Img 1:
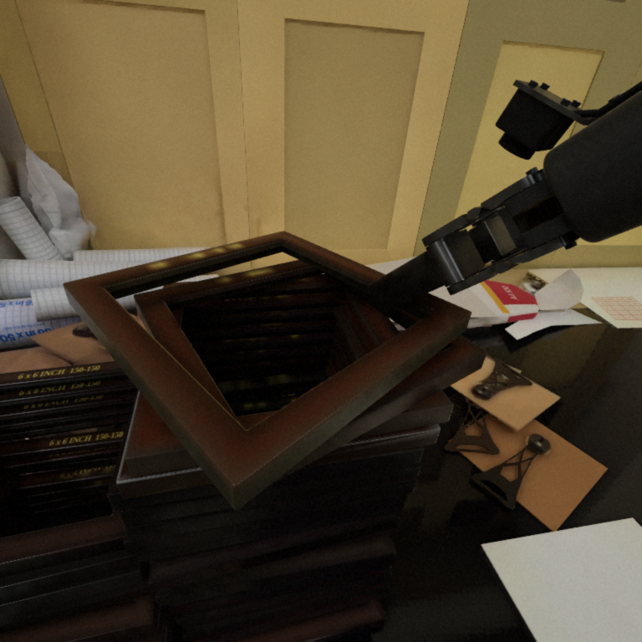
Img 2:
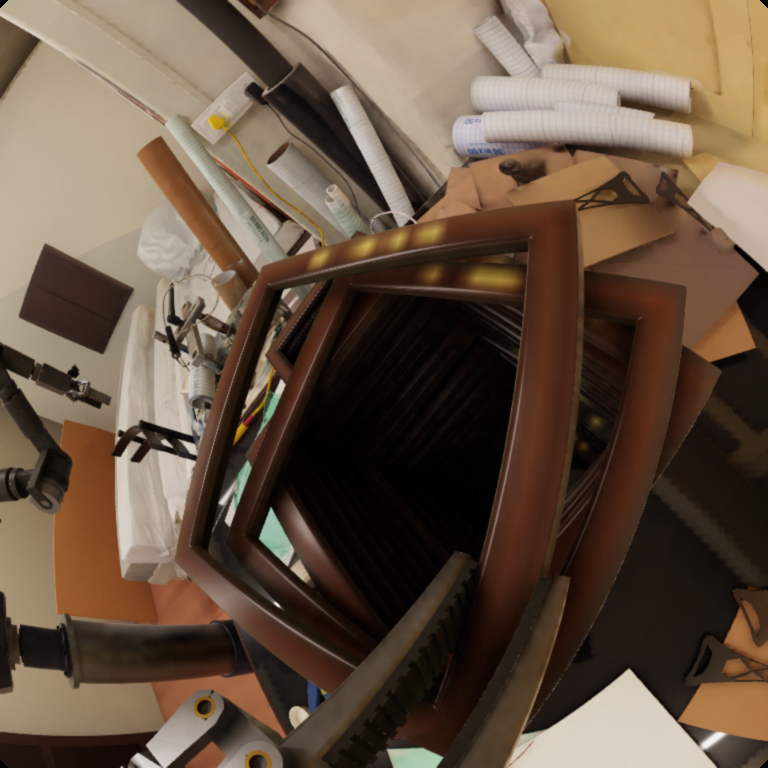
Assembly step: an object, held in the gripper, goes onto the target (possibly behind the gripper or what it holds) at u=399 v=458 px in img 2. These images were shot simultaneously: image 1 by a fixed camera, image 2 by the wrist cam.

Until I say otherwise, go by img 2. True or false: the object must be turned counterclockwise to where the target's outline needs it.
False

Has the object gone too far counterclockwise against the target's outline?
Yes

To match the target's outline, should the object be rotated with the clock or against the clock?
with

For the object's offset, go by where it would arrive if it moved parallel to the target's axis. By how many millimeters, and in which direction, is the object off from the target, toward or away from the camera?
22.8 mm away from the camera

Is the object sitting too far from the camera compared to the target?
Yes

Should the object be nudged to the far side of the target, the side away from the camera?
No
